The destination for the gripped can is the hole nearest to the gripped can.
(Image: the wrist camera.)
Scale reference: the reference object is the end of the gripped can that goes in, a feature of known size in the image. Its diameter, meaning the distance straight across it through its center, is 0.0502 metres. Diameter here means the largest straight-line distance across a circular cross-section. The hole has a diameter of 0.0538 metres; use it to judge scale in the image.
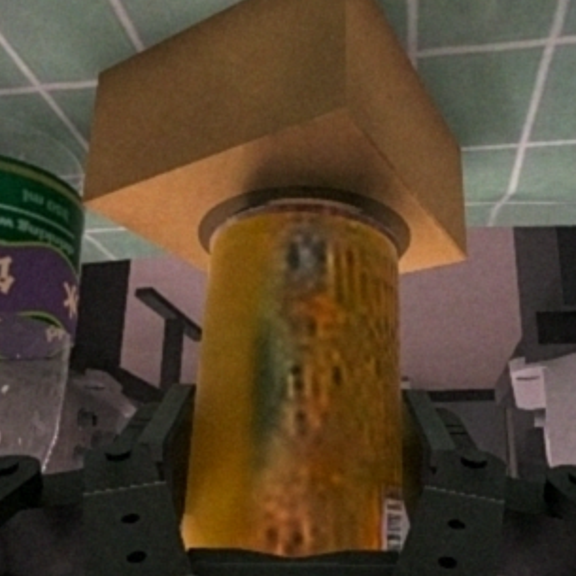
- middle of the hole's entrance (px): [304, 242]
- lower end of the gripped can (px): [305, 251]
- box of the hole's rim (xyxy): [219, 198, 389, 277]
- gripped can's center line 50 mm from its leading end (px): [297, 439]
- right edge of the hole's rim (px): [389, 245]
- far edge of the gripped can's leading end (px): [304, 288]
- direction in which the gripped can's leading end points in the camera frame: [0.03, -0.96, 0.29]
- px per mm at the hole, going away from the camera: 1.4
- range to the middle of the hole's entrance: 19.5 cm
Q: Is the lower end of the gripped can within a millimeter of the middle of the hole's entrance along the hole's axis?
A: no
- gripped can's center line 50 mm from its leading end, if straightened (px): [301, 440]
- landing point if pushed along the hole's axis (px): [306, 197]
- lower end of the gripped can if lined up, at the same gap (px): [303, 290]
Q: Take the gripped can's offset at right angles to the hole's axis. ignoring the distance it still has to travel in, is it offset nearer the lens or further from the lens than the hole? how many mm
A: nearer the lens, 27.1 mm
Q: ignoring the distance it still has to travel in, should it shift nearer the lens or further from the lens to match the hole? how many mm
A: further from the lens, 27.1 mm
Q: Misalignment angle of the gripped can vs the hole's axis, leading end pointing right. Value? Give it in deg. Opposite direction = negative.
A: +1
